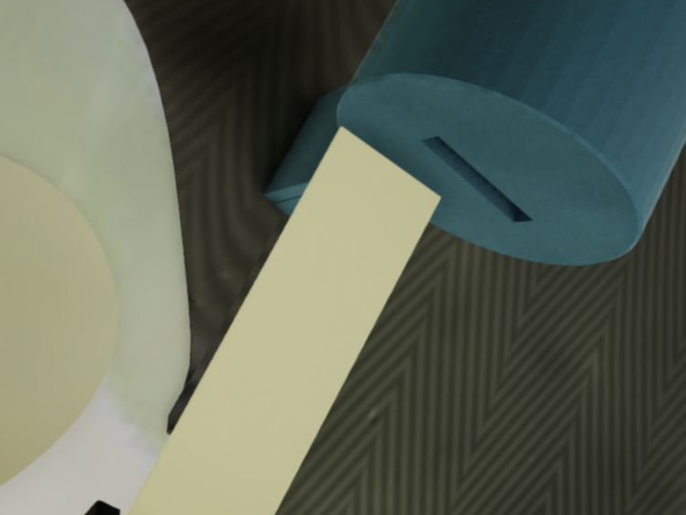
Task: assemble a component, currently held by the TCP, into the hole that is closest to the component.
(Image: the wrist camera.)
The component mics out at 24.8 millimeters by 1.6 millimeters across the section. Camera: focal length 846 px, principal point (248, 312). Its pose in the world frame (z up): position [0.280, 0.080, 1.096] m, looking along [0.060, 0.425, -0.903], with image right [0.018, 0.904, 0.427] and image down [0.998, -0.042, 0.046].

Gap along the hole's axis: 7.8 mm
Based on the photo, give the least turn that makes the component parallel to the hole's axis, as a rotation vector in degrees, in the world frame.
[-1, -2, -2]
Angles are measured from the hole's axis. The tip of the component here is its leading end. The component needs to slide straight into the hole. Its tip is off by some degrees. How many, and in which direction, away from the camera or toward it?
3 degrees, toward the camera.
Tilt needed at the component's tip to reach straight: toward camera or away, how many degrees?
Away, 3°
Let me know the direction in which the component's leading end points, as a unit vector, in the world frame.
[-0.85, 0.52, 0.05]
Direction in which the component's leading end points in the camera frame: [0.48, -0.87, 0.13]
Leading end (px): (391, 162)
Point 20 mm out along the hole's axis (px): (433, 265)
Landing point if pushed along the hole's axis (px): (409, 129)
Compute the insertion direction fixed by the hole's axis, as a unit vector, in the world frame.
[-0.83, 0.55, 0.00]
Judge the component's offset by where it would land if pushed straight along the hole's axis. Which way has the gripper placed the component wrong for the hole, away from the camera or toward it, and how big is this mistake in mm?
Toward the camera, 7.0 mm.
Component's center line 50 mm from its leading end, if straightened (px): (267, 388)
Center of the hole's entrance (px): (477, 181)
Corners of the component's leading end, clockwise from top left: (339, 127), (343, 125), (441, 196), (437, 197)
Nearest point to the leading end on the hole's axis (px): (460, 213)
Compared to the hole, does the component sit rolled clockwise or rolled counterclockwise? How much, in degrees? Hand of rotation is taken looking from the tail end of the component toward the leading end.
Counterclockwise, 6 degrees
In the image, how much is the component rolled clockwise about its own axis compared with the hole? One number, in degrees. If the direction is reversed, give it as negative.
-6
